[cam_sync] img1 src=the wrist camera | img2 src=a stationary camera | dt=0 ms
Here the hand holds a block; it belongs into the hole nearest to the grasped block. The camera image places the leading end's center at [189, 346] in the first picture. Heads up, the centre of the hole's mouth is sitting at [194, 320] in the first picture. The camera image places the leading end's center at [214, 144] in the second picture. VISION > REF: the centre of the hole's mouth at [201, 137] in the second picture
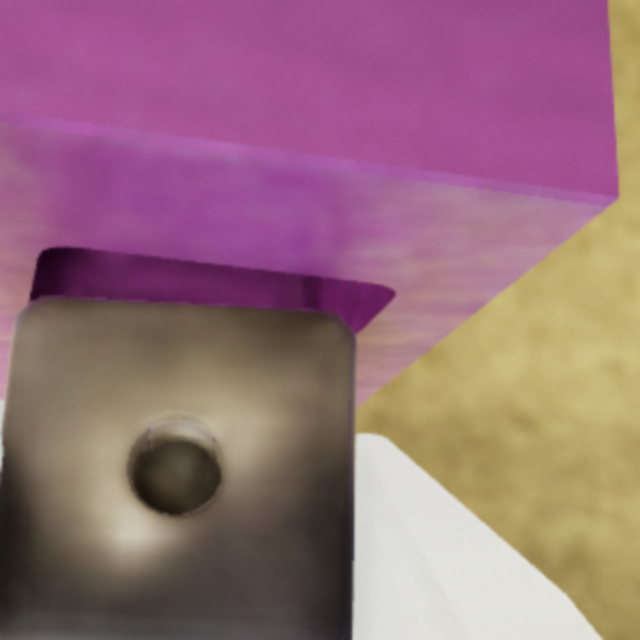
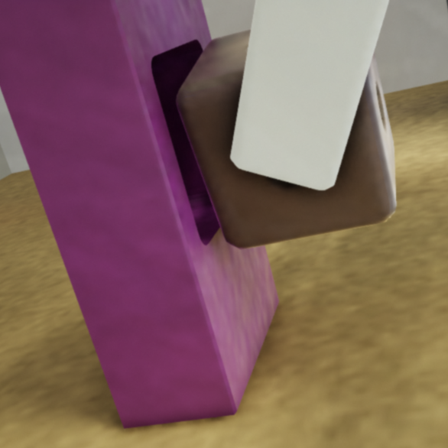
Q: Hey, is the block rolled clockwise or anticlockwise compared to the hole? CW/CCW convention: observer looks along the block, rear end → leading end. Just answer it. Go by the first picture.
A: anticlockwise

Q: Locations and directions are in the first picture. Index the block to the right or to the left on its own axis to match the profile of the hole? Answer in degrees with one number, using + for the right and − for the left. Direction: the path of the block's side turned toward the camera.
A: +10.7

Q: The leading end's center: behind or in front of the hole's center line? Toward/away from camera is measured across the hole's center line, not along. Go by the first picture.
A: behind

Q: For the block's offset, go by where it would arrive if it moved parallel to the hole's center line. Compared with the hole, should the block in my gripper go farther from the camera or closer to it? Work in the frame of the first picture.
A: It should go closer to the camera.

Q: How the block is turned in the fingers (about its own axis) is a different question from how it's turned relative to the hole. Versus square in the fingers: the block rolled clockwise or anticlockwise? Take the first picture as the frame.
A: anticlockwise
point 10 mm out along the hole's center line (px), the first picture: [189, 407]
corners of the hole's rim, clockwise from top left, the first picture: [40, 242], [405, 287], [311, 378], [19, 347]
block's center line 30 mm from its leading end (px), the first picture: [171, 623]
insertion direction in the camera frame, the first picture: [0.05, -0.93, 0.36]
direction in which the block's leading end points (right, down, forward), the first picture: [0.04, -0.93, 0.37]
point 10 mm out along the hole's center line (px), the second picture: [247, 127]
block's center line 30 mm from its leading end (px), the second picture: [356, 112]
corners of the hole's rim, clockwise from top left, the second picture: [147, 58], [199, 37], [241, 196], [203, 250]
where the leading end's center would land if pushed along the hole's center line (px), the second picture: [203, 146]
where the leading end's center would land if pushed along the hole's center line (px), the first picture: [190, 324]
